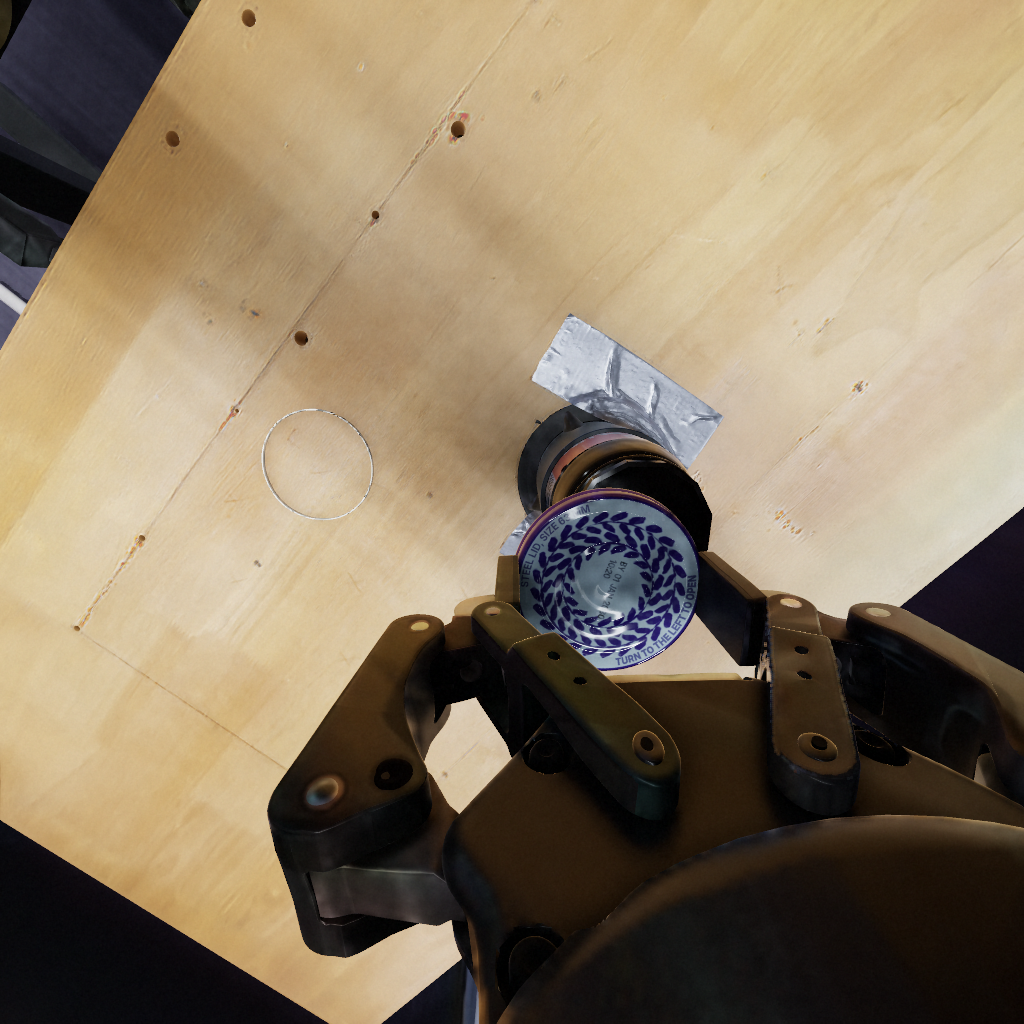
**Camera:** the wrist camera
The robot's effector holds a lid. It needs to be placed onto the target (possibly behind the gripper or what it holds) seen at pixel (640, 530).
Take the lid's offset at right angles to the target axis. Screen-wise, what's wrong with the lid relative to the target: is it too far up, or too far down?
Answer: It's too far down on the screen.

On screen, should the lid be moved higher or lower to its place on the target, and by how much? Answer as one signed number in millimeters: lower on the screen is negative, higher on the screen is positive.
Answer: +9.6 mm

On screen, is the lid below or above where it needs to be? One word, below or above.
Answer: below

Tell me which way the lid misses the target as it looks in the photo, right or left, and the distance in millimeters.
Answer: Left, 19.6 millimeters

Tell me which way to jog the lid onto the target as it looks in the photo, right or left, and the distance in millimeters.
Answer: Right, 19.6 millimeters

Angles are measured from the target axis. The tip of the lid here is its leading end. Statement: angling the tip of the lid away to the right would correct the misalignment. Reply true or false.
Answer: true

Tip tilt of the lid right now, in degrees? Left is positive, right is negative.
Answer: +2°
